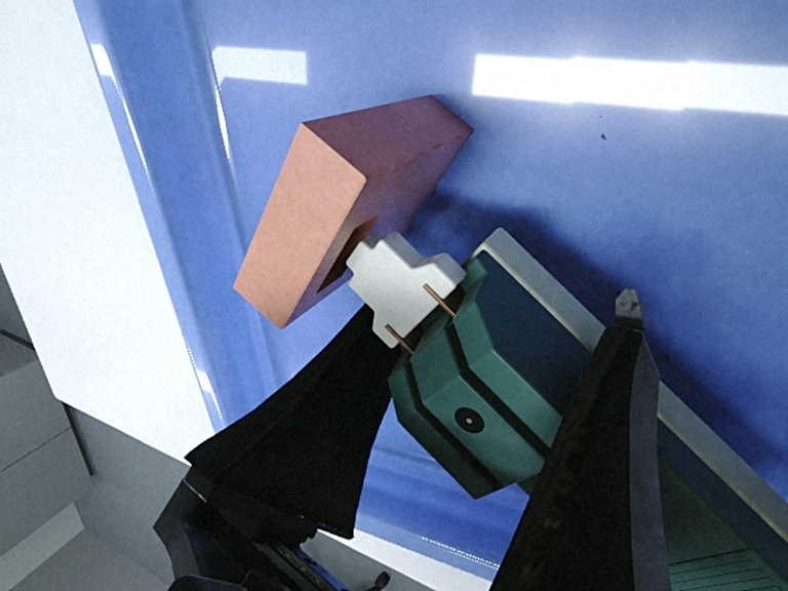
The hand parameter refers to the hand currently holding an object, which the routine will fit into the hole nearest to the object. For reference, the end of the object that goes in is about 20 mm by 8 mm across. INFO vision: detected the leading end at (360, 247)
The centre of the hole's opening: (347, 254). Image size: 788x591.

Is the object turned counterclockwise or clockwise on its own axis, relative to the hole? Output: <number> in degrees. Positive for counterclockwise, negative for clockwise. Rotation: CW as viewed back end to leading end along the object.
3
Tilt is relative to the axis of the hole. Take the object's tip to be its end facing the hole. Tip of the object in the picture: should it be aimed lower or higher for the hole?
lower
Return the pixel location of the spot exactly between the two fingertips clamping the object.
(492, 324)
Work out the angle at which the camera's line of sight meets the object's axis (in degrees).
79
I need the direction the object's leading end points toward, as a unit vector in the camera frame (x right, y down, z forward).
[-0.71, -0.70, 0.06]
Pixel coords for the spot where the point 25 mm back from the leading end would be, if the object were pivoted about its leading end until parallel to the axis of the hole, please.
(429, 307)
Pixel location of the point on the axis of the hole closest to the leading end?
(350, 257)
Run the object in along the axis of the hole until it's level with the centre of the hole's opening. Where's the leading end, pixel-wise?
(356, 244)
